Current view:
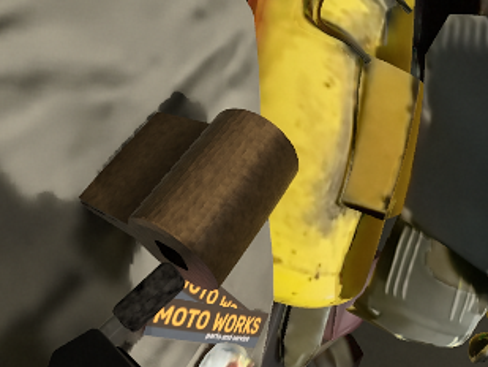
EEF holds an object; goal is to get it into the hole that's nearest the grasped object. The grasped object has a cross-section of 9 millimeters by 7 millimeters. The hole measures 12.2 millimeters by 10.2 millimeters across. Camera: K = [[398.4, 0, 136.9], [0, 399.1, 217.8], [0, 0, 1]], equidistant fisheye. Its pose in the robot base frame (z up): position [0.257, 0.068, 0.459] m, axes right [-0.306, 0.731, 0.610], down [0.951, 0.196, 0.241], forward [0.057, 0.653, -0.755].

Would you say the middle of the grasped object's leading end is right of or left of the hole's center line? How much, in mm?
3.9 mm right
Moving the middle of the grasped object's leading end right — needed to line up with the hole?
no
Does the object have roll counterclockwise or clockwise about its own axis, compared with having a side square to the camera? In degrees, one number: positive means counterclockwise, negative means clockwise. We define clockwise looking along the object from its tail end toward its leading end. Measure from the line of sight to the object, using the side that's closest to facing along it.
26.0
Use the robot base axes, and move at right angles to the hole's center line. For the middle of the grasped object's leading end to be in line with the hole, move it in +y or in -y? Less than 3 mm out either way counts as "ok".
+y
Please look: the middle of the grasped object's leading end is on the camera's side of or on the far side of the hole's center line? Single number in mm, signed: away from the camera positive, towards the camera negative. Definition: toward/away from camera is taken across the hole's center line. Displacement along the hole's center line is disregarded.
-9.6
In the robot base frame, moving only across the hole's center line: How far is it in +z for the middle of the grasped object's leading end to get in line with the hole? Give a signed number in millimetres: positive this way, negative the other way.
-9.4
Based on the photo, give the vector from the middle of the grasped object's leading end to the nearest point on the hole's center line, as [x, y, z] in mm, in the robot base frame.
[2.1, 3.8, -9.4]
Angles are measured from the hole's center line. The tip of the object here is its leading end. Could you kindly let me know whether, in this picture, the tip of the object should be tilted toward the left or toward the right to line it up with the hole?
The tip should be tilted toward the left.
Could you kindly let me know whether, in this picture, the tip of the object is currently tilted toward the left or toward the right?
The tip is tilted toward the right.
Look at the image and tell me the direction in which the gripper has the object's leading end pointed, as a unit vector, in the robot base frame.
[-0.86, 0.47, 0.20]
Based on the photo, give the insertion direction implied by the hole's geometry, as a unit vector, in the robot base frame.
[-0.87, 0.49, 0.00]
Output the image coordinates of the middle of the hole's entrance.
(171, 255)
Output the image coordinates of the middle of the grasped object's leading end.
(177, 271)
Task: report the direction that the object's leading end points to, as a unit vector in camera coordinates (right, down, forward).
[0.73, -0.67, 0.11]
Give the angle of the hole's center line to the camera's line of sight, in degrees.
75.4
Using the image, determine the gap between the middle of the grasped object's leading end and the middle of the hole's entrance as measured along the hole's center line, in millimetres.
4.9
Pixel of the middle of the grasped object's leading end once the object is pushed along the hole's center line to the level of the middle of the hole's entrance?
(188, 257)
